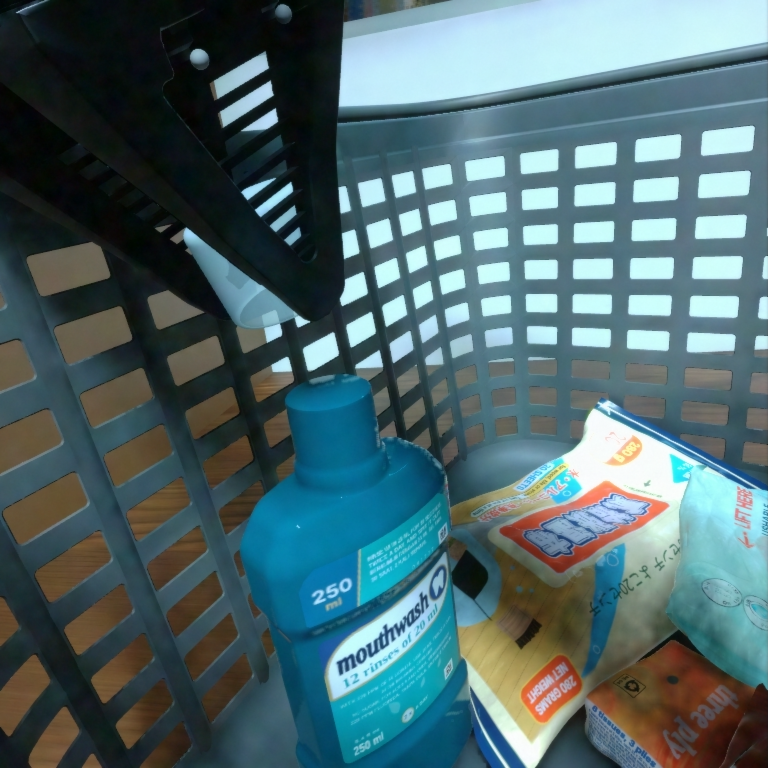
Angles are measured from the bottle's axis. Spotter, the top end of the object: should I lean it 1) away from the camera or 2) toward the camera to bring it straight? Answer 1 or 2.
1
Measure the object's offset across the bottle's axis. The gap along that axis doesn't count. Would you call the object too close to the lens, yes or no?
Yes
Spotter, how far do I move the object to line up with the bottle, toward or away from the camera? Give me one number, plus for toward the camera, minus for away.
-1.2 mm
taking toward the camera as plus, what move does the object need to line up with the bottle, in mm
-1.2 mm
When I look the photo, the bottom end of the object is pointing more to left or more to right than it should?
right
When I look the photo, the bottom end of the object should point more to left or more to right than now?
left
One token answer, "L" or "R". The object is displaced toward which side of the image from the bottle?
L
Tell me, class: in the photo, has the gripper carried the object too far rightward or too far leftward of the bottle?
It has carried it too far leftward.
